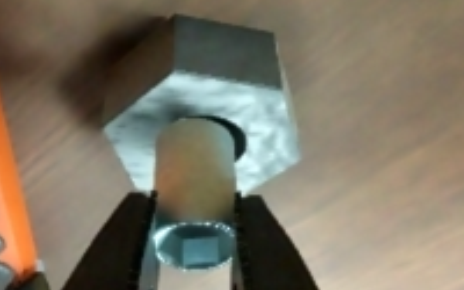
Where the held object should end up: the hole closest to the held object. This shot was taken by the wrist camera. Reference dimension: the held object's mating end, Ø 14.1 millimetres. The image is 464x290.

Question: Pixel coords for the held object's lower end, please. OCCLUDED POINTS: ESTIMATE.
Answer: (194, 143)
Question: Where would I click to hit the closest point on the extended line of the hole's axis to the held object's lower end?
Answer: (204, 164)
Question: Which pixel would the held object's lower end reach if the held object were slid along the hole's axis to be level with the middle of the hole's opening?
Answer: (194, 123)
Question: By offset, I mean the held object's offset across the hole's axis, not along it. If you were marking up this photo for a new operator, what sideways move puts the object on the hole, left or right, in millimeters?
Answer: Right, 1.8 mm
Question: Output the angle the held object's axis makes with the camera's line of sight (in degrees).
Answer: 48°
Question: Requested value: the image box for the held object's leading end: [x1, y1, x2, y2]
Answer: [155, 115, 233, 169]
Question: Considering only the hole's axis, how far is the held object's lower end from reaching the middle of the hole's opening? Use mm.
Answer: 4.7 mm
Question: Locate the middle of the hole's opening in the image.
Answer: (204, 144)
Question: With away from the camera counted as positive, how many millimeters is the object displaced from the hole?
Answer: -5.7 mm
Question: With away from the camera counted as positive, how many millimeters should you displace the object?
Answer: 5.7 mm
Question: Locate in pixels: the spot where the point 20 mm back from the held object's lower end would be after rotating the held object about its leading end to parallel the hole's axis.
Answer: (195, 243)
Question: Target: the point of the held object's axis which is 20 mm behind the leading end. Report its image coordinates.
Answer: (194, 241)
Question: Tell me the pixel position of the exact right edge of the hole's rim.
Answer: (247, 143)
